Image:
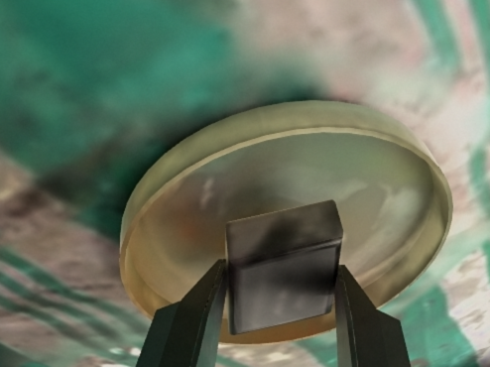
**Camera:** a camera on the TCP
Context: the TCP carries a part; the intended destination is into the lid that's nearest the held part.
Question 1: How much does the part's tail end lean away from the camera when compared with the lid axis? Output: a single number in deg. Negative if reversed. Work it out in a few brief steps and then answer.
If it were straight, the part would be seen about 54° from end-on
It's seen about 54° from end-on
Its tail end leans 54 - 54 = 0°
=> 0
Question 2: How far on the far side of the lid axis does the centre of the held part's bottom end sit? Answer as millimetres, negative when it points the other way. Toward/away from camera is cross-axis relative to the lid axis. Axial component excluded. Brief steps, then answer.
Leading end at (273, 252), lid at (294, 263)
Gap along the axis ≈ 2.9 mm
Pushed straight in, it lands at (271, 244)
Its miss has a component of 23.5 px nearer to the camera
Scale that way ≈ 1.87 px/mm
Offset = 23.5 / 1.87 = 12.6 mm
=> -12.6
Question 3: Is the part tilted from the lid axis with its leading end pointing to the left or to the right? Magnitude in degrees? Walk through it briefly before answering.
Leading end at (273, 252)
10 mm back along its center line: (278, 279)
If it were straight, that would be at (280, 279)
The difference has a component of 1.9 px to the left
At about 3.49 px/mm, that's 1.9 / 3.49 = 0.5 mm
Its tail end leans asin(0.5 / 10) = 3° that way, so its leading end points to the right
=> Right, 3°
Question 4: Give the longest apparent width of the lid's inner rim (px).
331 px
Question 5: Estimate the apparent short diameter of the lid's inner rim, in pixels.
199 px
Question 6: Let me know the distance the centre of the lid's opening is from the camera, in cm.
16.3 cm
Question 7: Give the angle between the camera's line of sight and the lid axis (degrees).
55°
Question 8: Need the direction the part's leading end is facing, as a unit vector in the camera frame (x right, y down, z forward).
[-0.13, -0.70, 0.70]
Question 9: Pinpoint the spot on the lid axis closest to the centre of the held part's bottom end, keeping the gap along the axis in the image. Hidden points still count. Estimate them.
(295, 270)
